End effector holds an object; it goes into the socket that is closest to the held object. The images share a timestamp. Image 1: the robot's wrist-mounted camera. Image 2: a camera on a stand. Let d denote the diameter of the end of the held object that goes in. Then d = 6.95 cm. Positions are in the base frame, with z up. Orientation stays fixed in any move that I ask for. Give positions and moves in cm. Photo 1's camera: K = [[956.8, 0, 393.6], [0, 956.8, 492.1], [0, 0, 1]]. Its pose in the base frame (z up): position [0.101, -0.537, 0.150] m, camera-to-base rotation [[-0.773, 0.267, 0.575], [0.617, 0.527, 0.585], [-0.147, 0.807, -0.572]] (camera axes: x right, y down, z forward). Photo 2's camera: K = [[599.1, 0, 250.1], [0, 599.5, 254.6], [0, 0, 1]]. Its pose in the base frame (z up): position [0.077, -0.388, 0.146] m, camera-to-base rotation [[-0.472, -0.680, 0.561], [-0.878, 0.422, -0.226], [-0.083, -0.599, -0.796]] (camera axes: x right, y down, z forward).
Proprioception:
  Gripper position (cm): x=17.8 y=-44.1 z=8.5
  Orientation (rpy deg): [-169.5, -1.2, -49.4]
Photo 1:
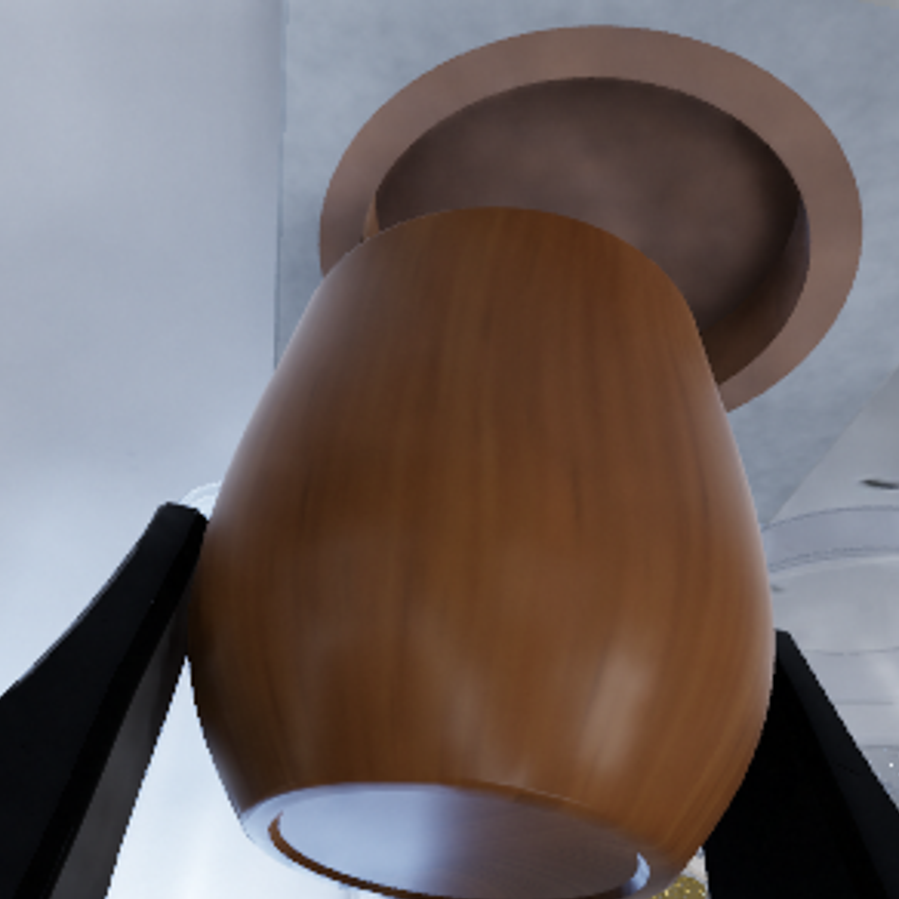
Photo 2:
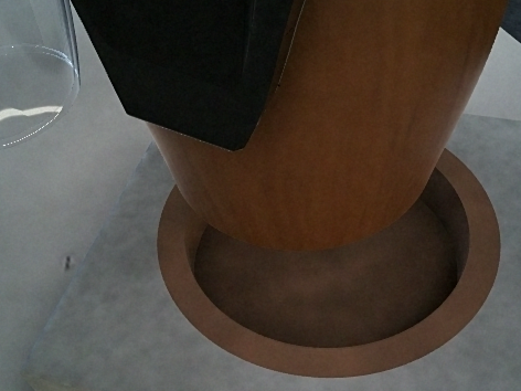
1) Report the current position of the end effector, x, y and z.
x=17.8 y=-44.1 z=8.5

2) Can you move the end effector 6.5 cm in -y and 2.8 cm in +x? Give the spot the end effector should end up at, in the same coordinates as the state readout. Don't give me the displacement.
x=20.6 y=-50.6 z=8.5
